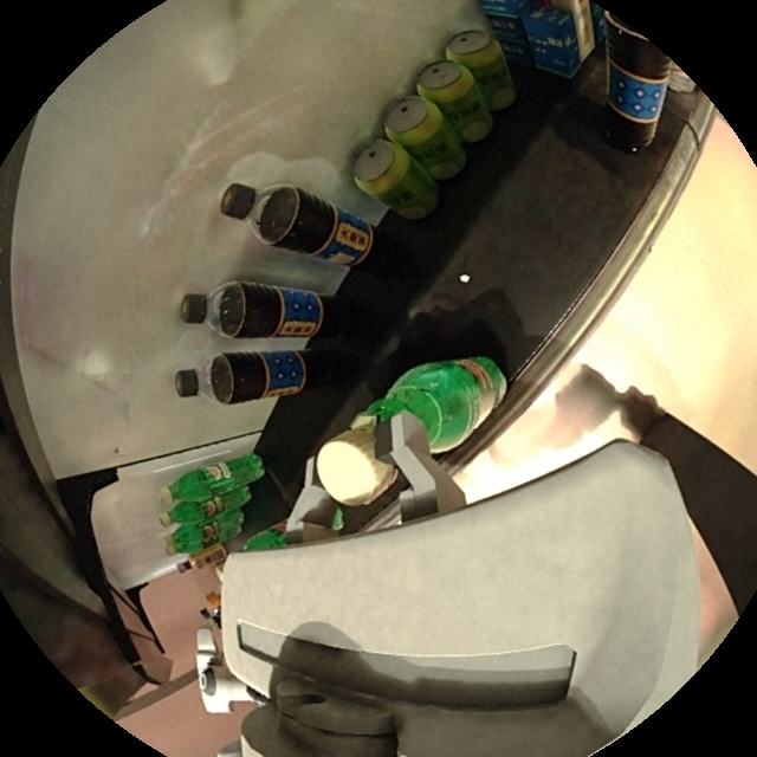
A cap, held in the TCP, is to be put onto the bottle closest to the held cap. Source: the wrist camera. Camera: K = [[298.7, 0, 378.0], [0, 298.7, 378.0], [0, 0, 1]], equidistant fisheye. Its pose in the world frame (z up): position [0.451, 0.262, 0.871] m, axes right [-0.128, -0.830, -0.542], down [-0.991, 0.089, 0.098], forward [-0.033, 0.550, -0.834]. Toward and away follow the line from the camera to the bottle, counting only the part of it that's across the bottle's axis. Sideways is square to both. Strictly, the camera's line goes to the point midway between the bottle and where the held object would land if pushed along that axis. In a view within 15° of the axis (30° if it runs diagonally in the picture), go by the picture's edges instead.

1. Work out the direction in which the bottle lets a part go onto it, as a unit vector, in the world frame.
[0.00, 0.00, -1.00]
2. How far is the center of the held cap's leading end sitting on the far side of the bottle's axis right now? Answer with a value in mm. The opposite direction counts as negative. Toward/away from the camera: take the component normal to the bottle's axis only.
-0.3
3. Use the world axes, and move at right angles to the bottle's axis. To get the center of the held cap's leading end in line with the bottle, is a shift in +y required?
yes
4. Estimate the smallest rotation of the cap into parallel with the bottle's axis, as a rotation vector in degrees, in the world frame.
[-3, 2, 0]
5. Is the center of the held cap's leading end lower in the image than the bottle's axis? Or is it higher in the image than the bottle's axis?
lower
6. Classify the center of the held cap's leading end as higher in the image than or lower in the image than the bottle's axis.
lower
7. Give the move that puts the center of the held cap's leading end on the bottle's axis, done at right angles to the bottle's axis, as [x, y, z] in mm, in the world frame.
[7.5, 3.6, 0.0]
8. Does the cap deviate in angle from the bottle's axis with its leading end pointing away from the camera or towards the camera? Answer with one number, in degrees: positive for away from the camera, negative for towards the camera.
2
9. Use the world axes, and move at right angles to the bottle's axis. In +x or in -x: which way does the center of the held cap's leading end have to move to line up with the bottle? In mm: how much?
+x, 7.5 mm
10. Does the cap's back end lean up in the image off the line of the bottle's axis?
no
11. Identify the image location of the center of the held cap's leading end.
(368, 459)
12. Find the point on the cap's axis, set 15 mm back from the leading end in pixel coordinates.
(348, 471)
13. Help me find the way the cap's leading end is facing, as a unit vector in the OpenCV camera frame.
[0.50, -0.13, 0.86]
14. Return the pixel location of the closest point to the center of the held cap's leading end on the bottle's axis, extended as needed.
(359, 442)
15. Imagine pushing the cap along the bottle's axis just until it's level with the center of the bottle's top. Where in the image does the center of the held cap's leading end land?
(378, 453)
